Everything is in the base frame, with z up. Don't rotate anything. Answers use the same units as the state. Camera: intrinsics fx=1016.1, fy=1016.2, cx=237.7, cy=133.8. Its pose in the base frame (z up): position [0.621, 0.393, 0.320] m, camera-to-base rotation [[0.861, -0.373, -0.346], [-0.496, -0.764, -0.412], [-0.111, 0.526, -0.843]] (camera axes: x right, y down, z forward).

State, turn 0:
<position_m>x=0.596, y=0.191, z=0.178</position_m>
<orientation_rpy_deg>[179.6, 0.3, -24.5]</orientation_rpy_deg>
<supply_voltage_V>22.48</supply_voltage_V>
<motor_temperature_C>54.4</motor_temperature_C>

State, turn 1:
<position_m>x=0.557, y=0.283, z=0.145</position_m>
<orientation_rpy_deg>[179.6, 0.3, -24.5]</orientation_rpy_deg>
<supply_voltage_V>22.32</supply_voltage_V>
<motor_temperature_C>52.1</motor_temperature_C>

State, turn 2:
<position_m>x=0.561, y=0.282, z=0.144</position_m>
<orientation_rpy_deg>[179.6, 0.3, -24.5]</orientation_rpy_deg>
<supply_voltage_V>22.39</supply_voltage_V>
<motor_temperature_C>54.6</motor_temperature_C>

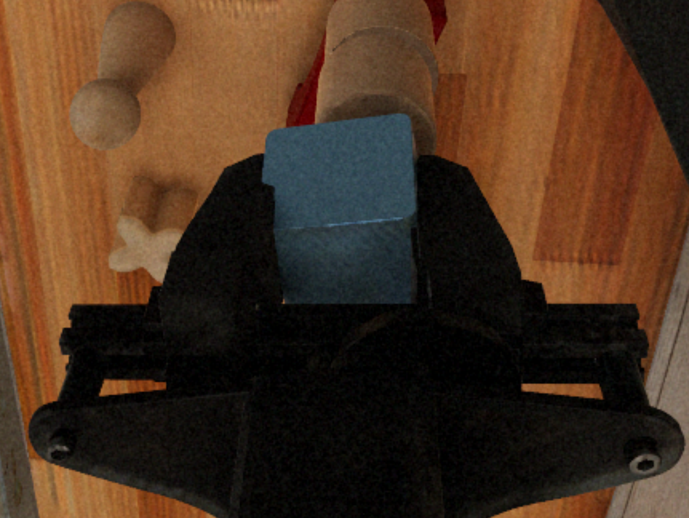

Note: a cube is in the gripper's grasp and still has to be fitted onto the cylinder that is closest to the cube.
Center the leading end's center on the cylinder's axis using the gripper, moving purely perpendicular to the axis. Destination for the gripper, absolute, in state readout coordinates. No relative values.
x=0.564, y=0.275, z=0.144

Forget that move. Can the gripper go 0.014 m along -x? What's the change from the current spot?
x=-0.014, y=0.000, z=0.000

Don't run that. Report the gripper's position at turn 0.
x=0.596, y=0.191, z=0.178

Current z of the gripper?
0.144
